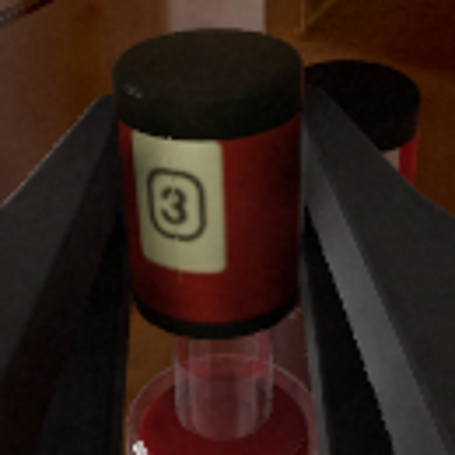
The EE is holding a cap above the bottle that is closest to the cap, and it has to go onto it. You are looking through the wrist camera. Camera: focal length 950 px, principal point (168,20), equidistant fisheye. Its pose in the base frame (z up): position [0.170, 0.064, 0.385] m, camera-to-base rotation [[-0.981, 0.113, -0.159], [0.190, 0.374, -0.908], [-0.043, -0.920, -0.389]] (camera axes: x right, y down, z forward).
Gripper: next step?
Tilt the cap's top 5° closer to the camera, pivoting on its lower end. Shift the cap 1 mm right and 2 mm closer to the camera. Then guide it straight on.
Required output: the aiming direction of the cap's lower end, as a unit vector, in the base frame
[0.00, 0.08, -1.00]
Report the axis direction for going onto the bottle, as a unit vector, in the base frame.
[0.00, 0.00, -1.00]
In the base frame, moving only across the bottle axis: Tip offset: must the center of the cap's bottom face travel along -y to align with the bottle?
No
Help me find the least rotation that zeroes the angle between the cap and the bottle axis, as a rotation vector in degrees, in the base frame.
[-5, 0, 0]
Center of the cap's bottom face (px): (217,288)
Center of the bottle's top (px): (222,347)
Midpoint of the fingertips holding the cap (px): (210,129)
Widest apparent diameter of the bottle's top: 99 px
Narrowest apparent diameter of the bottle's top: 65 px
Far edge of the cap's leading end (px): (216,244)
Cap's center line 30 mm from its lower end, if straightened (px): (212,79)
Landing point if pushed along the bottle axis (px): (217,338)
